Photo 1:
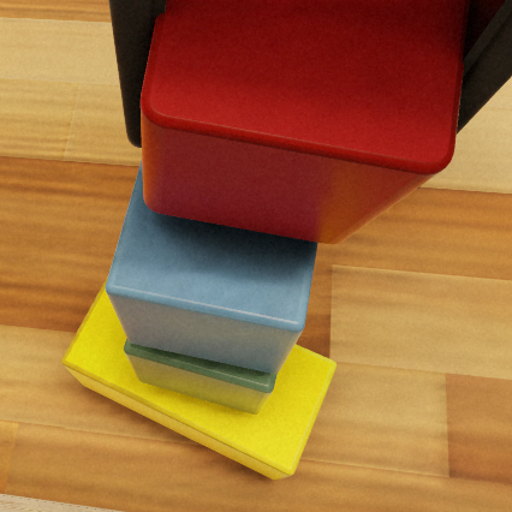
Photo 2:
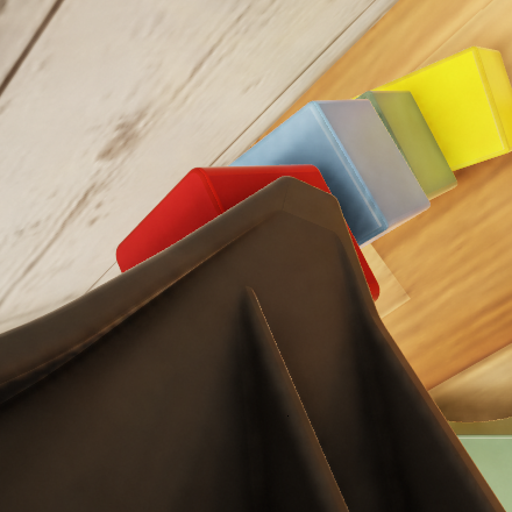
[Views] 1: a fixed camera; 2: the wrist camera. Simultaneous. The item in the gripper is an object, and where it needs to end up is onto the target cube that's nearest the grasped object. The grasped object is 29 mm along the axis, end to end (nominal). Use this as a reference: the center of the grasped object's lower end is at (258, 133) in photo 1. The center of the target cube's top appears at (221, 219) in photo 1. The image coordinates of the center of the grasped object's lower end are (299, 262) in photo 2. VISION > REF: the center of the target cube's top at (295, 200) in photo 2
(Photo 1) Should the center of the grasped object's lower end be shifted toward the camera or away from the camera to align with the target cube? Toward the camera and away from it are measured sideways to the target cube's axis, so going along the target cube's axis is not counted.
toward

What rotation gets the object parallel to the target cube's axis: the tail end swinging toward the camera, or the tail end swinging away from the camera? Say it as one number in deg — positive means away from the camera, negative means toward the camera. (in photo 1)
11

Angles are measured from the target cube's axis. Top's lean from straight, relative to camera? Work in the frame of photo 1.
11° toward the camera.

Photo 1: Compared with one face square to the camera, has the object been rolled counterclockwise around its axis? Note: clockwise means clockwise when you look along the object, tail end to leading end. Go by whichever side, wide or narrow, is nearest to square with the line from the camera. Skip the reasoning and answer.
yes

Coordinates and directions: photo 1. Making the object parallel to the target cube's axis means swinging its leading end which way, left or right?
right

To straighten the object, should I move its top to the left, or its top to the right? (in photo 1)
Top to the left

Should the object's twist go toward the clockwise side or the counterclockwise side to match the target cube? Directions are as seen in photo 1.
clockwise
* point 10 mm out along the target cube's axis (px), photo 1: (223, 184)
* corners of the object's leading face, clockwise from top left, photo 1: (176, 24), (372, 59), (346, 249), (139, 211)
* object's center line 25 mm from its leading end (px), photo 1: (304, 30)
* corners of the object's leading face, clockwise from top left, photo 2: (226, 235), (315, 158), (387, 295), (284, 358)
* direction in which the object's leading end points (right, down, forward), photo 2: [0.65, -0.12, 0.75]
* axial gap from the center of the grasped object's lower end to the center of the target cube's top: 0.0059 m
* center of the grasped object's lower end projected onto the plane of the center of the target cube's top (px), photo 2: (312, 256)
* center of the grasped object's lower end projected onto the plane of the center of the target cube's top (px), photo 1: (255, 156)

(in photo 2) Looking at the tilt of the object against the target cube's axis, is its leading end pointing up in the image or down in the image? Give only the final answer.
down

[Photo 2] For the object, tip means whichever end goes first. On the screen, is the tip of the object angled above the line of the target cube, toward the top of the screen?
No
